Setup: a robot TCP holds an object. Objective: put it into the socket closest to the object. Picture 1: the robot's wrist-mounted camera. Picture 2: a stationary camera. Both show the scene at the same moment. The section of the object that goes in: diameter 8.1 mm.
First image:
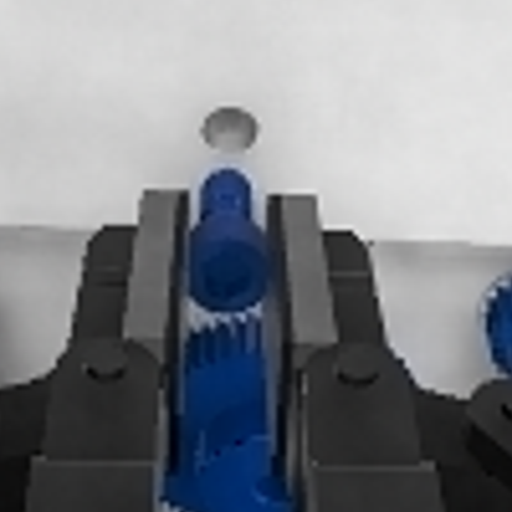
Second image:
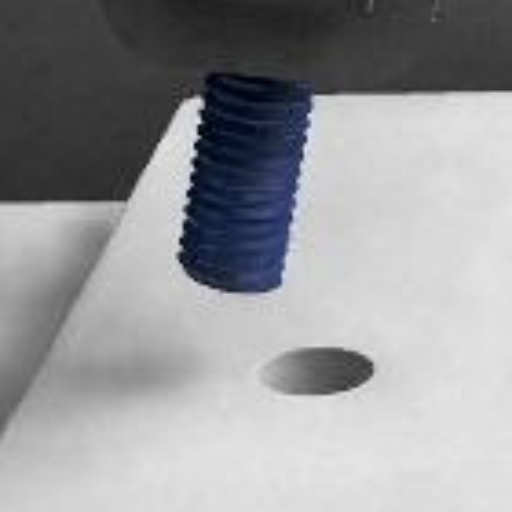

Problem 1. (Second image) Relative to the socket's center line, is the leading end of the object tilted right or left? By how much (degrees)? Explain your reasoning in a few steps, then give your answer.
Leading end at (229,271)
10 mm back along its center line: (249,149)
If it were straight, that would be at (220,146)
The difference has a component of 29.2 px right
At about 13.53 px/mm, that's 29.2 / 13.53 = 2.2 mm
Its rear end leans asin(2.2 / 10) = 13° that way, so its leading end points left
So: left, 13°
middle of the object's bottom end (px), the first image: (226,191)
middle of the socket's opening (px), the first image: (229,131)
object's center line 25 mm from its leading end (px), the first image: (226,266)
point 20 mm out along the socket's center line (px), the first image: (227,208)
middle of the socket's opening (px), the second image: (314,369)
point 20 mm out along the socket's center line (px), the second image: (300,121)
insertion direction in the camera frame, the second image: [0.03, 0.90, 0.43]
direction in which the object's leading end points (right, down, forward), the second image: [-0.19, 0.88, 0.44]
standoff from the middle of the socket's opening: 8.2 mm
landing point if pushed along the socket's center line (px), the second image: (236,369)
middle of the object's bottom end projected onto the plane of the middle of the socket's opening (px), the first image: (228,161)
